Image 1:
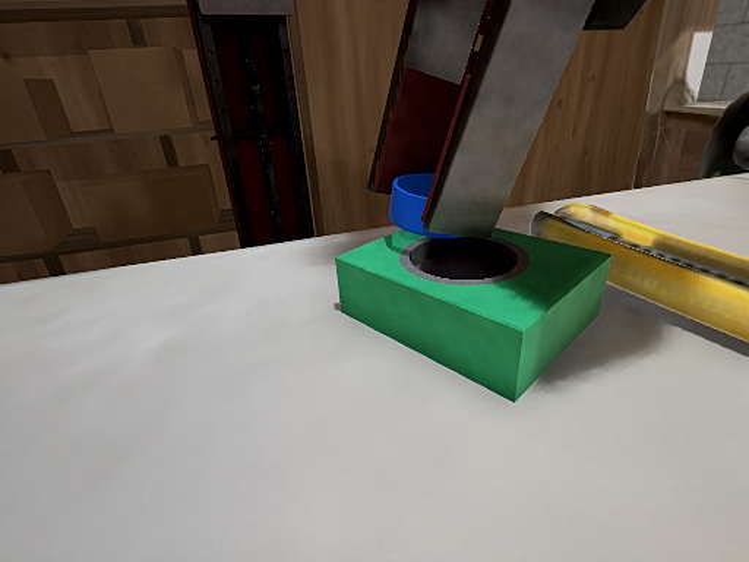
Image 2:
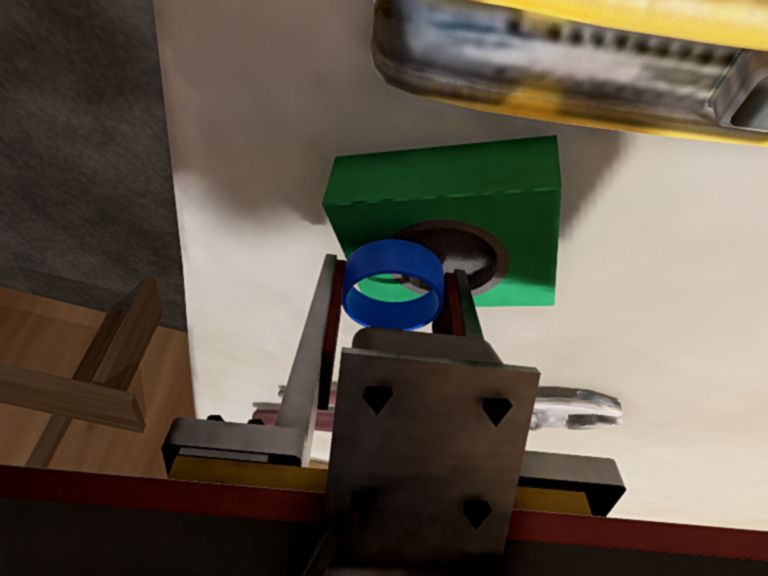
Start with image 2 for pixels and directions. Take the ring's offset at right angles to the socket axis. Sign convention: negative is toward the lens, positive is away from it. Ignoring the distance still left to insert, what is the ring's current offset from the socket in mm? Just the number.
-1.2

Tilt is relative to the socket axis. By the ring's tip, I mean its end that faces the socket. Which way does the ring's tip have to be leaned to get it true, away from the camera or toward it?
Toward

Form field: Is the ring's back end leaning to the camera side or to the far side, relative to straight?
The back end leans 4° to the camera side.

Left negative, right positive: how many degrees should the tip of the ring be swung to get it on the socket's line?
6°

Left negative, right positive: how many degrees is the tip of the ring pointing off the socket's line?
-6°

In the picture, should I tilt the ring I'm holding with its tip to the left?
No

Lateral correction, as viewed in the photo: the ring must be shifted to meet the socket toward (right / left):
Right

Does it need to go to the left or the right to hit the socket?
right
